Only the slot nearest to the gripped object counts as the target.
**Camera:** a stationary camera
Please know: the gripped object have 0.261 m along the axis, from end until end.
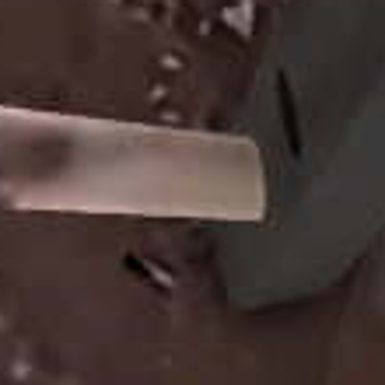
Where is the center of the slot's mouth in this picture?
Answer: [288, 114]
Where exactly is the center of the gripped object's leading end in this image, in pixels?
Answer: [256, 178]
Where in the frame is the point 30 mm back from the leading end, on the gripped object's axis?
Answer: [64, 161]
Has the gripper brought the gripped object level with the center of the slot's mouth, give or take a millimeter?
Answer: no
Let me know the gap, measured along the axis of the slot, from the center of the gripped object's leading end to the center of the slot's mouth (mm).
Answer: 9 mm
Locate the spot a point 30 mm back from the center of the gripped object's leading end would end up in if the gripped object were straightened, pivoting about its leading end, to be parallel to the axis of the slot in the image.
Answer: [54, 205]
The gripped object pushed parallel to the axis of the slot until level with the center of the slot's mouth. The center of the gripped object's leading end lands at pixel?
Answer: [307, 172]
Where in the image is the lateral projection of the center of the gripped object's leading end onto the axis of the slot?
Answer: [238, 119]
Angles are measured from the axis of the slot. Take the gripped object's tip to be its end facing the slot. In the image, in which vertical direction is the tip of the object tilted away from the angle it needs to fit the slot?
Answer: Down
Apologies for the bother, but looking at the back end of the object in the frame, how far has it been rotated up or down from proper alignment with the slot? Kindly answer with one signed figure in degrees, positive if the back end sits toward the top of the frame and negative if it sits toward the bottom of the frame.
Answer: +12°
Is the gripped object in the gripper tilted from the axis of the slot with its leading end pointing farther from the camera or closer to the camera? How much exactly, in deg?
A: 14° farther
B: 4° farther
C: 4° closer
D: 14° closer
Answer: A
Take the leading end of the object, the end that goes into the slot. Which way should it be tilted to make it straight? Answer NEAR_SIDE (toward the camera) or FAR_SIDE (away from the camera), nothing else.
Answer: NEAR_SIDE
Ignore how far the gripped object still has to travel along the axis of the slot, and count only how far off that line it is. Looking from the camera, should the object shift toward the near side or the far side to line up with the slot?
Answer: Far side
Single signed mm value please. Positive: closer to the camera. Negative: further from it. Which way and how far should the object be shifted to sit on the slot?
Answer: -5
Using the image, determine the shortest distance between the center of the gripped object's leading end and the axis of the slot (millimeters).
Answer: 11 mm
